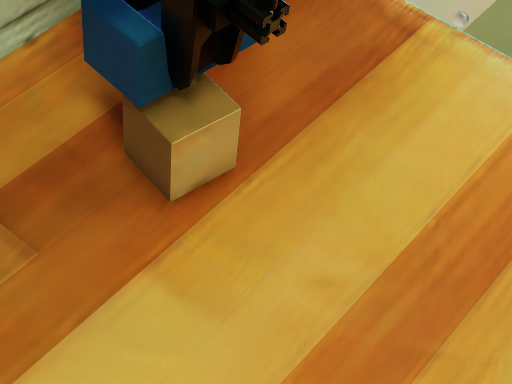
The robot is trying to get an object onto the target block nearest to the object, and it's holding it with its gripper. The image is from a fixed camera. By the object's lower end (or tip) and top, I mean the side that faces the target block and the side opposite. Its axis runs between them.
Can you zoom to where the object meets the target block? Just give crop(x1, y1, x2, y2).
crop(20, 0, 300, 280)
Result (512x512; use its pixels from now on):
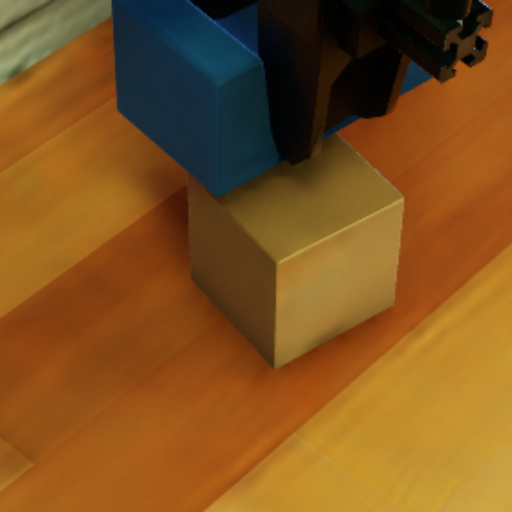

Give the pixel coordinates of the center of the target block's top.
(295, 182)

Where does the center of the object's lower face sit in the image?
(289, 89)

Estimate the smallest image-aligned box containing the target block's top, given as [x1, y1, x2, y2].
[183, 107, 408, 264]

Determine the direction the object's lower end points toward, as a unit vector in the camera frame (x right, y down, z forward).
[-0.10, 0.65, 0.76]

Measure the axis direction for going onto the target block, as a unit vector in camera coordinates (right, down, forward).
[-0.08, 0.64, 0.76]

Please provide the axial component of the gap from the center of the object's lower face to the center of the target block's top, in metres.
0.003 m

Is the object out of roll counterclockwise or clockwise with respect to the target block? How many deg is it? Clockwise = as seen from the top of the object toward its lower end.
Counterclockwise, 5 degrees

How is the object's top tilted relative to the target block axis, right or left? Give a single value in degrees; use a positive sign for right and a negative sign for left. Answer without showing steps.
1

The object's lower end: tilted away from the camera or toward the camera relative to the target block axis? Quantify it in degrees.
0 degrees

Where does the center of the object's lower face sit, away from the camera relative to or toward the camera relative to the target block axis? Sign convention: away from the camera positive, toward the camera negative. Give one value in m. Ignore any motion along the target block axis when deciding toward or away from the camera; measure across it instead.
0.022

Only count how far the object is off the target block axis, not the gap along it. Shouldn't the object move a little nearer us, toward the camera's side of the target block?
Yes

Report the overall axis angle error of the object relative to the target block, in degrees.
1 degree
